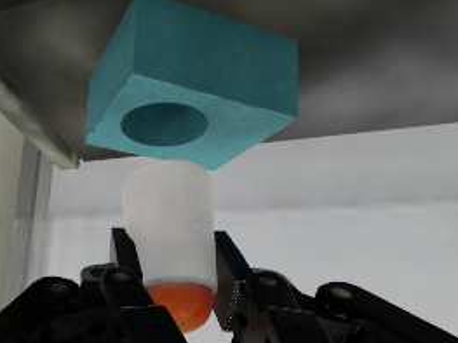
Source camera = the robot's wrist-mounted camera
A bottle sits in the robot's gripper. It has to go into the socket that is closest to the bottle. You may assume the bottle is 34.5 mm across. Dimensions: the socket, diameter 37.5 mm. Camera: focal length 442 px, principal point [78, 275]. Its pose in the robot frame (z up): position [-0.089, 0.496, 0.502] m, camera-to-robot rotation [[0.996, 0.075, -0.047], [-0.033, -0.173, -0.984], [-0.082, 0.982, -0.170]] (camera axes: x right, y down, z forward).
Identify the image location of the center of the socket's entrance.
[163, 126]
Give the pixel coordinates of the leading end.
[165, 184]
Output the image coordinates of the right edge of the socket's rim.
[208, 126]
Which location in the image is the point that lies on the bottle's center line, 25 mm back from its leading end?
[169, 242]
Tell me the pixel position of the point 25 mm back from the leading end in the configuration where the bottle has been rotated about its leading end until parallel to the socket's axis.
[162, 246]
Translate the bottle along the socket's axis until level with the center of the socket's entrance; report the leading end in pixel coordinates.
[169, 108]
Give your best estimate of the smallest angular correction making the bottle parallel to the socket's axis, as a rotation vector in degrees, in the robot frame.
[11, -4, 0]
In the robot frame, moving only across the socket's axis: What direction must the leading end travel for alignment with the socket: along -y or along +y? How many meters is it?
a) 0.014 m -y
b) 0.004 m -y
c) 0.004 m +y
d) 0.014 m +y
a
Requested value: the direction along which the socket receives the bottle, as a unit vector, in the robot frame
[0.00, 0.00, -1.00]
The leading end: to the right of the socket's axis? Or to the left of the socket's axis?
Right
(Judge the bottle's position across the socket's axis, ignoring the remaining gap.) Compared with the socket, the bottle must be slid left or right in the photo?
Left
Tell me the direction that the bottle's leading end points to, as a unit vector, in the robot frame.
[-0.07, -0.20, -0.98]
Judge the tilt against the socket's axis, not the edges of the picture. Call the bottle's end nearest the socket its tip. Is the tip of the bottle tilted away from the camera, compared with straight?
Yes
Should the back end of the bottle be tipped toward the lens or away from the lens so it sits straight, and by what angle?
Away from the lens, 11°
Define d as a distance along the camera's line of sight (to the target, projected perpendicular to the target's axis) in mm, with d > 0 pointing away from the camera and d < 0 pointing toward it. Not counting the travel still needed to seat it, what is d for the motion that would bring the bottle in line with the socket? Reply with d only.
14
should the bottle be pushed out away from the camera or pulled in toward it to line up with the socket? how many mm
pushed out away from the camera, 14 mm
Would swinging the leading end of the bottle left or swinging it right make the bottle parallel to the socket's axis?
Right
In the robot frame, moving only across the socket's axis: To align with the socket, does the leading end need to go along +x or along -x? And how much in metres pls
0.000 m
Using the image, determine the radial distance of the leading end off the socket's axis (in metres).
0.014 m
